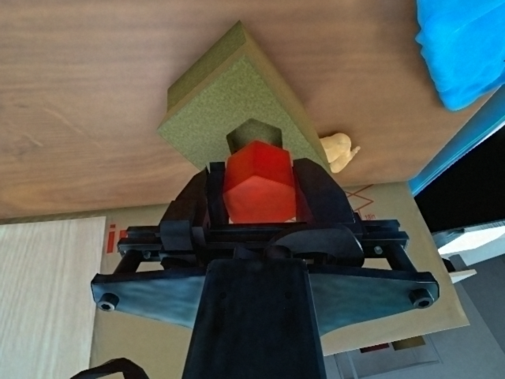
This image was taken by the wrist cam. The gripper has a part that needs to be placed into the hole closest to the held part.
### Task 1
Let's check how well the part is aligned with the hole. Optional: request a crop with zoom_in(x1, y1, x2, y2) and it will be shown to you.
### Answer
zoom_in(190, 100, 330, 240)
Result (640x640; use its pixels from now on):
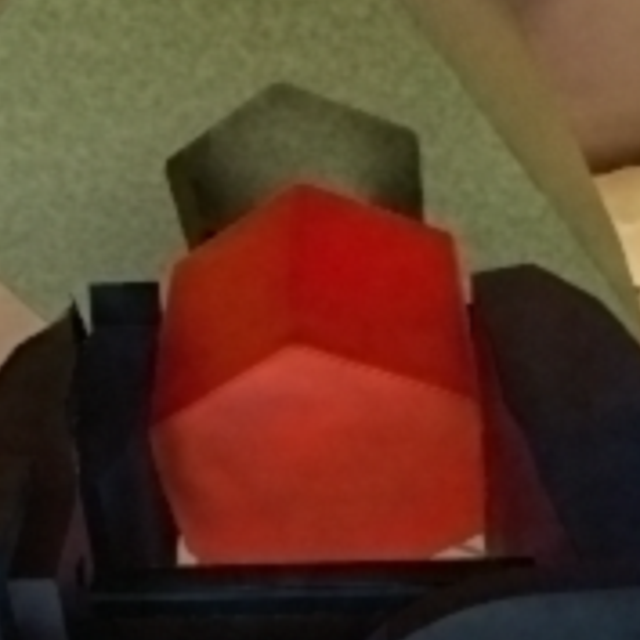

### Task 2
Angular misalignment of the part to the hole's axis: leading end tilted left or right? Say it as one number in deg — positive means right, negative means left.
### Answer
0

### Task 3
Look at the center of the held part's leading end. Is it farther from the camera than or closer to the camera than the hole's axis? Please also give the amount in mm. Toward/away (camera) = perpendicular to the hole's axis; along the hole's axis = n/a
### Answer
2 mm closer
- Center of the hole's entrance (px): (299, 209)
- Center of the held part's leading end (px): (321, 313)
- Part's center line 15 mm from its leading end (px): (321, 404)
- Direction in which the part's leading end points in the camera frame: [0.02, -0.68, 0.74]
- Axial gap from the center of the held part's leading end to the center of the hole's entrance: 24 mm
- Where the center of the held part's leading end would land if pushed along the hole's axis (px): (322, 196)
